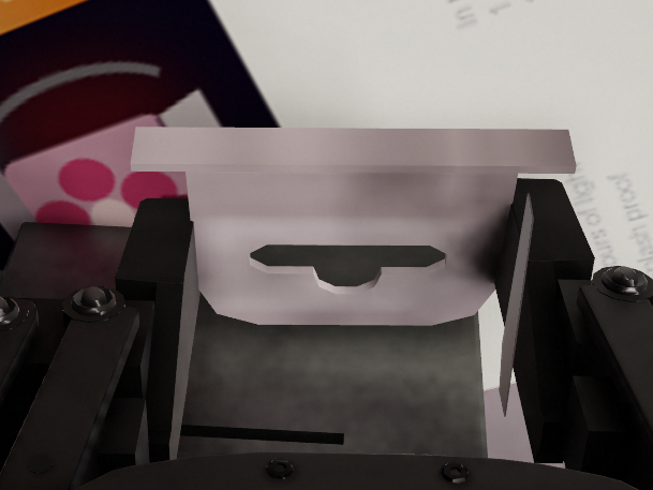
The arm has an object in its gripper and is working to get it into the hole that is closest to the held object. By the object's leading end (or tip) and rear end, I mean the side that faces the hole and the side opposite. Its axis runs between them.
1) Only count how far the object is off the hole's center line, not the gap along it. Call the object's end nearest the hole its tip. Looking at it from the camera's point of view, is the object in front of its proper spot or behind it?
behind

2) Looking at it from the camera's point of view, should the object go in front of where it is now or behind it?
front

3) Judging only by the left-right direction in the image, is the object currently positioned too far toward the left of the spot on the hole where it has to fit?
No

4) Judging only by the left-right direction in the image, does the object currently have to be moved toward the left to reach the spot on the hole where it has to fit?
Yes

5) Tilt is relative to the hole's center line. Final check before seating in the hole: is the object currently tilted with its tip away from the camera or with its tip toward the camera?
It is tilted with its tip 7° away from the camera.

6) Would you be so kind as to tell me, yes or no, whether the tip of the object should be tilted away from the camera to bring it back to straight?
No

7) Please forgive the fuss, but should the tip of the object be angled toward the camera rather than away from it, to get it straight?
Yes

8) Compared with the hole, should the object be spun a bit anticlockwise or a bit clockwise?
clockwise

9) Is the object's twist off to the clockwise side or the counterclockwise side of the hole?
counterclockwise

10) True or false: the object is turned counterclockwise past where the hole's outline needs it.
True
